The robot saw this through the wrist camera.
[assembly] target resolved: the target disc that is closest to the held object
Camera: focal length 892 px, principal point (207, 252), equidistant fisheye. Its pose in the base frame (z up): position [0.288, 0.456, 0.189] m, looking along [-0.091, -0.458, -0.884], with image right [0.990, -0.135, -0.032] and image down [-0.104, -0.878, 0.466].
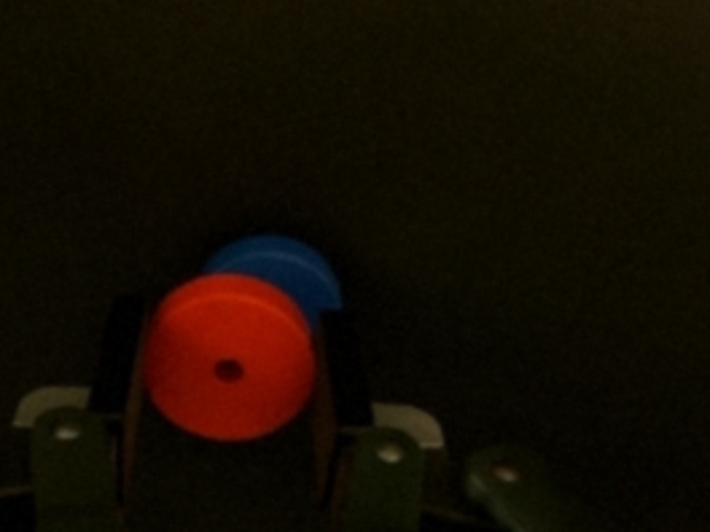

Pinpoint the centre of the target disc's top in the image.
(267, 317)
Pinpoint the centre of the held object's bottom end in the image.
(229, 346)
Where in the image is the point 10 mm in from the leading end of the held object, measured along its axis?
(228, 373)
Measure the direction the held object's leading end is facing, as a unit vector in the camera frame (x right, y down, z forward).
[0.03, -0.44, 0.90]
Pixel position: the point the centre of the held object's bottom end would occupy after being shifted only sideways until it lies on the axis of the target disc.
(270, 376)
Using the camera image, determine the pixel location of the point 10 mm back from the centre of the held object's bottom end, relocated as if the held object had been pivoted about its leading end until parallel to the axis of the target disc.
(228, 374)
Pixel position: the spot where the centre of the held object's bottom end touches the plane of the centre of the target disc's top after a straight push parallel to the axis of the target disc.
(230, 289)
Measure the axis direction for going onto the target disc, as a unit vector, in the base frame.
[0.00, 0.00, -1.00]
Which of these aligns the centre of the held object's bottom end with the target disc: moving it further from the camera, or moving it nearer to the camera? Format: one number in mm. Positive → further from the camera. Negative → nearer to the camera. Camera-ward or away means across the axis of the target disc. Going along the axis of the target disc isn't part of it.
8.0
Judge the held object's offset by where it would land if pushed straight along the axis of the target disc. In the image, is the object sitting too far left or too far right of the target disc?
Left
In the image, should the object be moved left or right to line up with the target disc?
Right
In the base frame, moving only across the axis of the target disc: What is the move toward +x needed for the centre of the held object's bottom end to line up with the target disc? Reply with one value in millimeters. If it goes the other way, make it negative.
7.8
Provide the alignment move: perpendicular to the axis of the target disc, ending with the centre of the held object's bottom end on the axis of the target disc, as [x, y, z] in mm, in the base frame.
[7.8, -8.8, 0.0]
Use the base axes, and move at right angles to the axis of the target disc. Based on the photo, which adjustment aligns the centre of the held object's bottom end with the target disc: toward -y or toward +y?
-y
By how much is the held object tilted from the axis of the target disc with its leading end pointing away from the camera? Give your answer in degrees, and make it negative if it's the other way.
1.6
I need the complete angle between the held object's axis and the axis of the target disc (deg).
1.6
